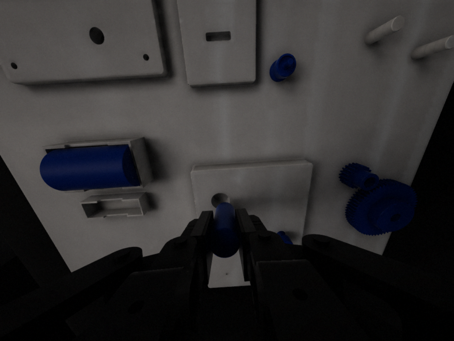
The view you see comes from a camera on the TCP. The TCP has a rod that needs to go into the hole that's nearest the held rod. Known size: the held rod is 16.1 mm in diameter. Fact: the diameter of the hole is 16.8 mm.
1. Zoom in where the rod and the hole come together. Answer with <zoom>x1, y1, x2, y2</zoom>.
<zoom>150, 150, 300, 300</zoom>
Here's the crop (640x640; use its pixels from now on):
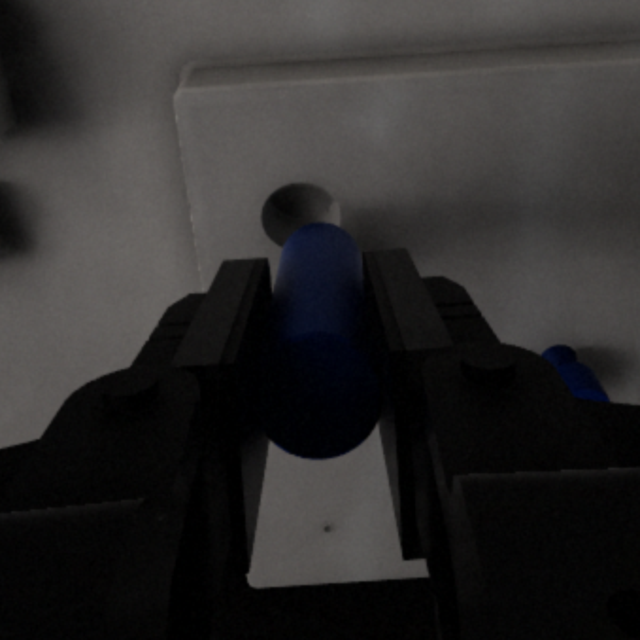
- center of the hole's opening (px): [301, 218]
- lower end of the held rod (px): [320, 261]
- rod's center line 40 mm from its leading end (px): [318, 360]
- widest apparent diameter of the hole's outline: 78 px
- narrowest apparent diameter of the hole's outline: 68 px
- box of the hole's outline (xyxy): [262, 183, 339, 251]
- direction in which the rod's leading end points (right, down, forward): [-0.01, -0.06, 1.00]

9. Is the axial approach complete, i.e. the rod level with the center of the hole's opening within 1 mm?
no
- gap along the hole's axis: 12 mm
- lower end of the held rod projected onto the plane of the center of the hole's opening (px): [320, 228]
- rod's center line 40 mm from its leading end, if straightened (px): [324, 434]

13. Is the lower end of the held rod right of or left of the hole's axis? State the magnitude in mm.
right, 4 mm

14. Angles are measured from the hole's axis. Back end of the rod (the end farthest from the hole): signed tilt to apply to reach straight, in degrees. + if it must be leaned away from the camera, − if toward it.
16.7°

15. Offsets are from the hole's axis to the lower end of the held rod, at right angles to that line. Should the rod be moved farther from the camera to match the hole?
No
